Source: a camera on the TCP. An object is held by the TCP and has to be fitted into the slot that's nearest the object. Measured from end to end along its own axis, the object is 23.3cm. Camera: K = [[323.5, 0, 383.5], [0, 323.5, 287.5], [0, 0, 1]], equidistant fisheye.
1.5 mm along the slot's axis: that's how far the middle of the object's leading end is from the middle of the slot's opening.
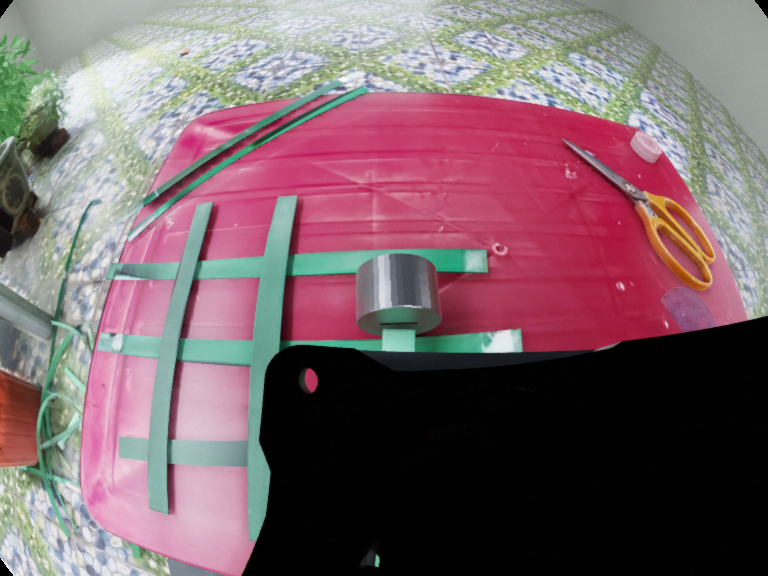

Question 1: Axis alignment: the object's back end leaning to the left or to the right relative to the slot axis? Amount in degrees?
left, 3.8°
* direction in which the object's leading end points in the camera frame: [0.03, -0.90, 0.44]
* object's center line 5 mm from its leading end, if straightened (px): (399, 339)
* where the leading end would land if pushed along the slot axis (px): (398, 326)
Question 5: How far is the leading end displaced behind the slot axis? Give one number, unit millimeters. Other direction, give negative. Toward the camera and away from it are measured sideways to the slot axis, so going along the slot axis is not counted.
+4.0
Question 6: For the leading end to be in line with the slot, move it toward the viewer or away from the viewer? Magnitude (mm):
toward, 4.0 mm
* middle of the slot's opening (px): (399, 323)
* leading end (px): (399, 329)
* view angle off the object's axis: 71.3°
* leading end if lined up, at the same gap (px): (399, 326)
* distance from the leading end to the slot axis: 4.0 mm
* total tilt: 3.8°
